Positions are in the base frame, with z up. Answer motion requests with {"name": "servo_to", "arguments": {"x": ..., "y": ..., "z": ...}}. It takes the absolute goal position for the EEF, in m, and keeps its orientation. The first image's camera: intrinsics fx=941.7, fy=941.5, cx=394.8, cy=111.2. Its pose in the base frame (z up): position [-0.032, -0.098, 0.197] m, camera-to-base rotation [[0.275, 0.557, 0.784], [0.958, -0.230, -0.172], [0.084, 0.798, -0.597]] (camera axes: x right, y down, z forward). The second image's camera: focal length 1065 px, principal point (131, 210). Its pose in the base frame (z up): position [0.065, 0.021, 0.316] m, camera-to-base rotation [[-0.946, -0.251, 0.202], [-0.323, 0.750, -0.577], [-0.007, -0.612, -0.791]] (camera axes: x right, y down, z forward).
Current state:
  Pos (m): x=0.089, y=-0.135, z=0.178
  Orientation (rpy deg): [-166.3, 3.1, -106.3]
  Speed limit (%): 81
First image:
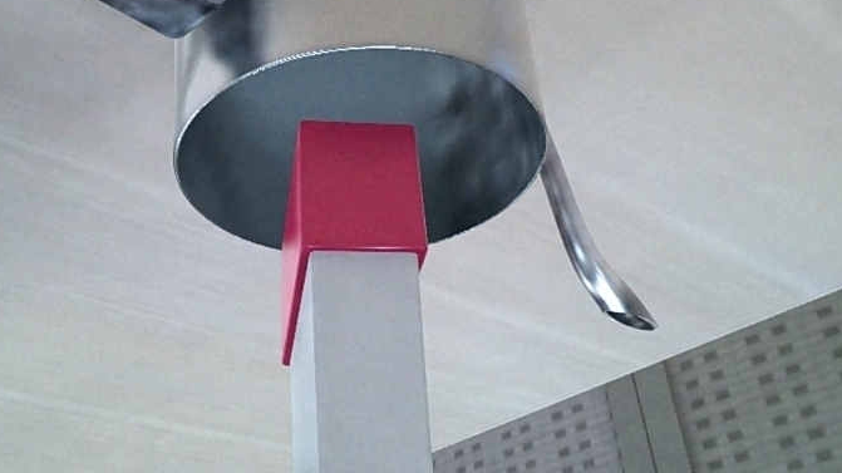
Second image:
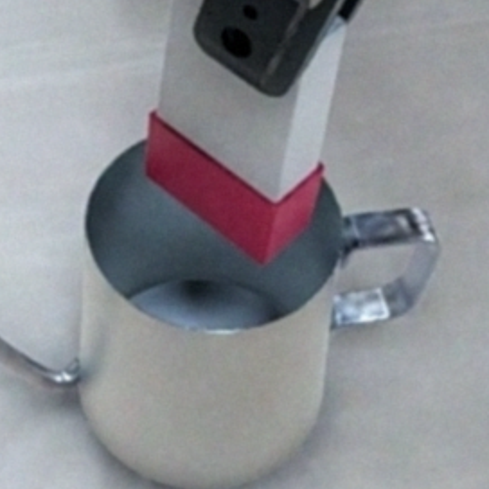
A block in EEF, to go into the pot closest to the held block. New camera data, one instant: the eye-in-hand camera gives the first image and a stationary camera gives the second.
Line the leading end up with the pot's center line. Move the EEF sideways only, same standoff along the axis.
{"name": "servo_to", "arguments": {"x": 0.091, "y": -0.132, "z": 0.178}}

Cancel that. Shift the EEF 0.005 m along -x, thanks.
{"name": "servo_to", "arguments": {"x": 0.084, "y": -0.135, "z": 0.178}}

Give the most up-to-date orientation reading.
[-166.3, 3.1, -106.3]
